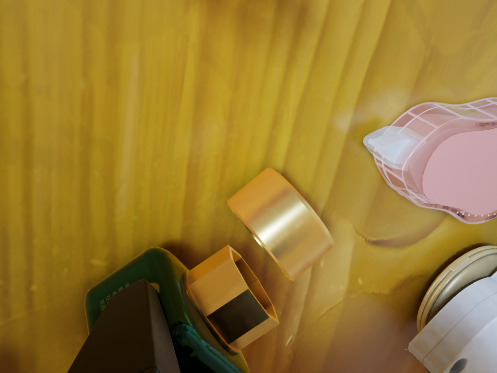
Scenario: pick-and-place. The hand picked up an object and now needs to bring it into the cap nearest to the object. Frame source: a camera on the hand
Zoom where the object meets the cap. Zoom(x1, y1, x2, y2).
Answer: zoom(160, 133, 400, 373)
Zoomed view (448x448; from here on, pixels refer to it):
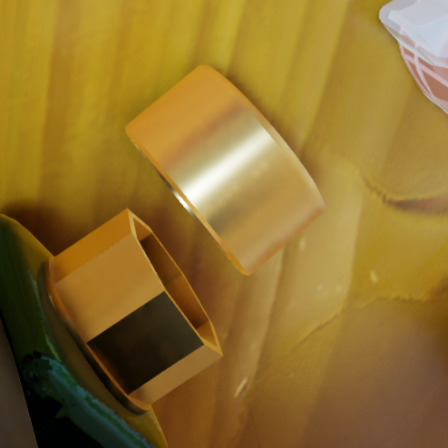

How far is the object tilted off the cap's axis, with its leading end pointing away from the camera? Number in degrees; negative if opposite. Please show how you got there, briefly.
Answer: Leading end at (176, 279)
20 mm back along its center line: (64, 356)
If it were straight, that would be at (70, 368)
The difference has a component of 2.0 px away from the camera
At about 1.2 px/mm, that's 2.0 / 1.2 = 1.7 mm
Its back end leans asin(1.7 / 20) = 5° that way, so its leading end points towards the camera
Answer: -5

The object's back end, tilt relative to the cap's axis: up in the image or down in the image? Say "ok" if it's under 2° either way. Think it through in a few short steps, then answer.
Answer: Leading end at (176, 279)
20 mm back along its center line: (64, 356)
If it were straight, that would be at (70, 368)
The difference has a component of 13.0 px up in the image
At about 6.9 px/mm, that's 13.0 / 6.9 = 1.9 mm
Its back end leans asin(1.9 / 20) = 5° that way, so its leading end points down in the image
Answer: up

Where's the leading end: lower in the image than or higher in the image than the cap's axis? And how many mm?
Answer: lower, 8.3 mm

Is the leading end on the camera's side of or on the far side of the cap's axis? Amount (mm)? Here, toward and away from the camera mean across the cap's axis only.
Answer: Unclear from this view: somewhere between 23.0 mm to the camera's side and 4.0 mm to the camera's side. A closer look or another angle would help.
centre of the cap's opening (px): (183, 203)
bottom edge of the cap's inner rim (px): (238, 270)
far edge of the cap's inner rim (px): (183, 205)
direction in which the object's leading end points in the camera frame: [0.82, -0.57, -0.02]
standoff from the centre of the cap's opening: 8.1 mm
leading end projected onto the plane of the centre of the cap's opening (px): (219, 244)
